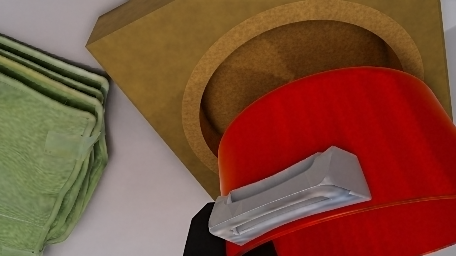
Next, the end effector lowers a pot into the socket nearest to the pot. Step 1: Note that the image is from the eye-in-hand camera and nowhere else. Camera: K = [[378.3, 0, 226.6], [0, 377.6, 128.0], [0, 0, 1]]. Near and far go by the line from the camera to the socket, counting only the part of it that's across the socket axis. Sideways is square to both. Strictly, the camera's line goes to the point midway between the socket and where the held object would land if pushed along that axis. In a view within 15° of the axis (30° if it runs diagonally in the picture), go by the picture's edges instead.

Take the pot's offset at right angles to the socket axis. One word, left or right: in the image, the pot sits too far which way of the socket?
right

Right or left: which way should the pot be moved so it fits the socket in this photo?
left

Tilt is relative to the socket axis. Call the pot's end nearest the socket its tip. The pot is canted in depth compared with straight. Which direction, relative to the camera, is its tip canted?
Toward the camera

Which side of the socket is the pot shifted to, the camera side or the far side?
The camera side, 1 mm.

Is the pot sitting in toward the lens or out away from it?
in
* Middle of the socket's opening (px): [301, 115]
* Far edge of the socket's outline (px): [323, 176]
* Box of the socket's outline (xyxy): [199, 19, 405, 182]
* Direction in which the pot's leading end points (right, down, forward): [-0.15, -0.84, 0.52]
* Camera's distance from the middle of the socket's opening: 16.1 cm
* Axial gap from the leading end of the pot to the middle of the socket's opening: 12 mm
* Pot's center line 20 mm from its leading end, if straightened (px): [332, 166]
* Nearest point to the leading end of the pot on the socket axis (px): [307, 134]
